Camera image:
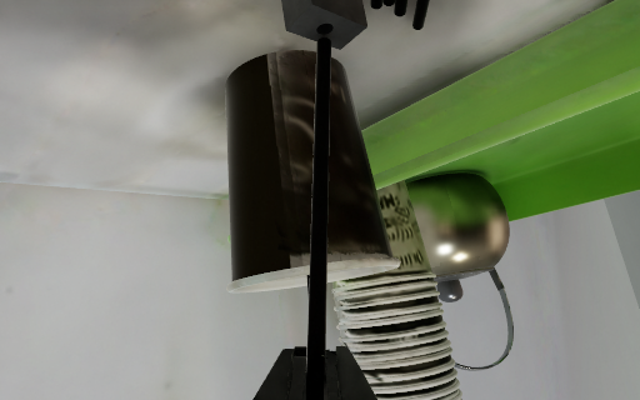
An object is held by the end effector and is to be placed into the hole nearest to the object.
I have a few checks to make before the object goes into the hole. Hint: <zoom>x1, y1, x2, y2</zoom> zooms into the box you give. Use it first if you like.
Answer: <zoom>240, 0, 400, 160</zoom>
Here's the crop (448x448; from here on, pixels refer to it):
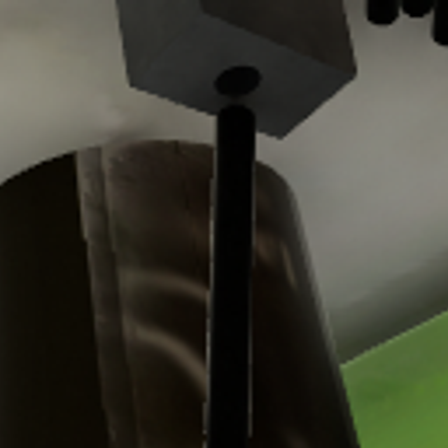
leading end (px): [235, 119]
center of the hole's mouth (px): [238, 81]
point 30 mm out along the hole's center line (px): [285, 351]
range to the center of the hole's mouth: 13.0 cm
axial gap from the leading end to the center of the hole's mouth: 2 mm
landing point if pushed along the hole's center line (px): [232, 99]
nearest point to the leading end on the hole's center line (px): [241, 101]

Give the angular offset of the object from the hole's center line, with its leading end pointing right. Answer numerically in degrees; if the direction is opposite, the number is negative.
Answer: 9

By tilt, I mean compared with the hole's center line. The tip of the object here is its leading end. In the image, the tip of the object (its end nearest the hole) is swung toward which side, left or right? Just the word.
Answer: right

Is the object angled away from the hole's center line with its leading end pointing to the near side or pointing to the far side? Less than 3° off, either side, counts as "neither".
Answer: far side

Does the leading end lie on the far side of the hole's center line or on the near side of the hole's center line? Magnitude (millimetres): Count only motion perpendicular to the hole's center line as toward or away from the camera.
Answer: far side, 3 mm

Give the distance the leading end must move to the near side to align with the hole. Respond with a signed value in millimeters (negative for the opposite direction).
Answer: 3
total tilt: 10°
